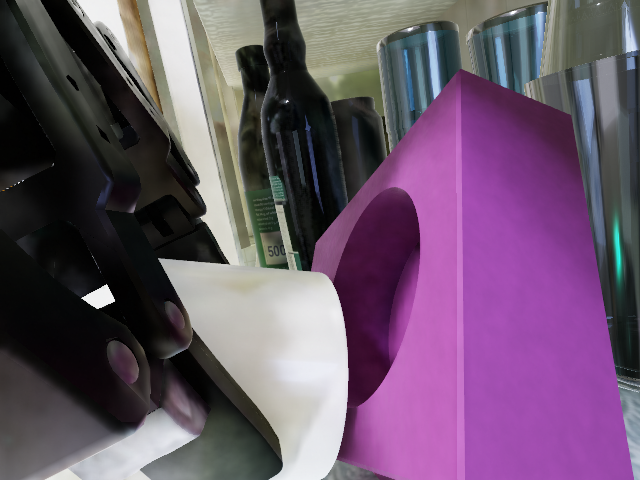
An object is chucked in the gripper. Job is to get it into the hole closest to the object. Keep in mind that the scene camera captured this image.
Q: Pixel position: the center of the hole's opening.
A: (362, 291)

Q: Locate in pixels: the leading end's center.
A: (316, 368)

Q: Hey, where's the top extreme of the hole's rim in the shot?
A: (382, 191)

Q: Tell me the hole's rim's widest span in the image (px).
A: 225 px

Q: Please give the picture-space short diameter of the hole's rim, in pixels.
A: 82 px

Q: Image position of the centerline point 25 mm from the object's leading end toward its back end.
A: (230, 366)

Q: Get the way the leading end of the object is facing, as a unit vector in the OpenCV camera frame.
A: [0.96, 0.10, 0.27]

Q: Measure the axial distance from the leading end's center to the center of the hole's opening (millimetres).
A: 4.5 mm

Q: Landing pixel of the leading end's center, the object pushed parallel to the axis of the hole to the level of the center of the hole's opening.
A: (330, 371)

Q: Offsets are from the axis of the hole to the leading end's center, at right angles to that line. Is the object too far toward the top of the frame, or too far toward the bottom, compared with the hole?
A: Too far toward the bottom

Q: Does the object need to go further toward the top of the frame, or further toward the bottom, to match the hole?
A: Further toward the top

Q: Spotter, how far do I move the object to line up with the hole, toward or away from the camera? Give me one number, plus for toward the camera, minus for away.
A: +13.5 mm

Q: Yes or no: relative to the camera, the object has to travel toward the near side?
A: Yes

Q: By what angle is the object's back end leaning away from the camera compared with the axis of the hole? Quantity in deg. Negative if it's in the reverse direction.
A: -1
